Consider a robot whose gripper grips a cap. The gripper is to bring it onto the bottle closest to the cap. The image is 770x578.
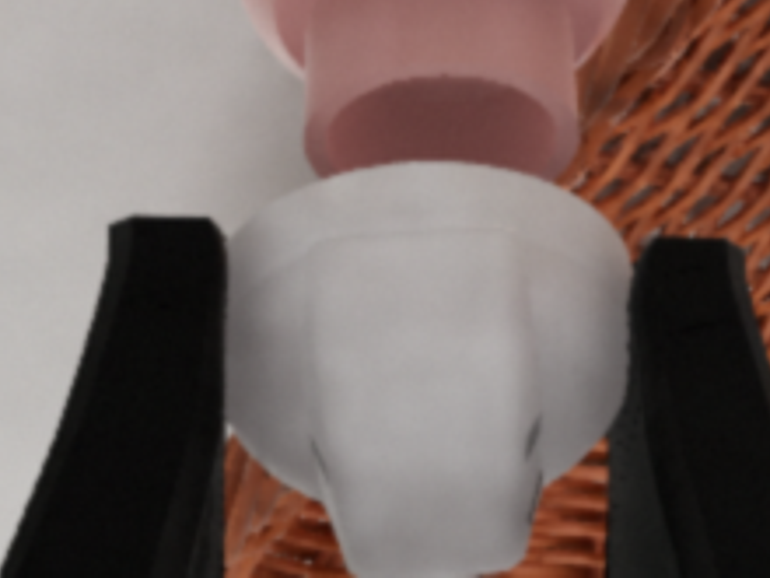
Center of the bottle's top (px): (441, 142)
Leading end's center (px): (421, 283)
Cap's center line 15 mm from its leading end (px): (429, 484)
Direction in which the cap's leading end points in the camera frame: [-0.07, -0.70, 0.71]
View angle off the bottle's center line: 56.8°
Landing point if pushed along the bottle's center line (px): (420, 169)
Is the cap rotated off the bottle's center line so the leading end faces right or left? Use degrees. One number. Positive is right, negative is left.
-1.3
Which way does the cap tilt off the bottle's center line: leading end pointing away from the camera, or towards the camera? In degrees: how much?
Away, 5.5°
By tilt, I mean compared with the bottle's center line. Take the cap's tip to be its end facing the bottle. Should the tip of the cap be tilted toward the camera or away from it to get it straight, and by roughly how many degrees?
Toward the camera, 5.5°
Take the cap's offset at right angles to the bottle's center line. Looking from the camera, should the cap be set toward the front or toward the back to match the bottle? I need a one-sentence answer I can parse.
It should be set toward the front.
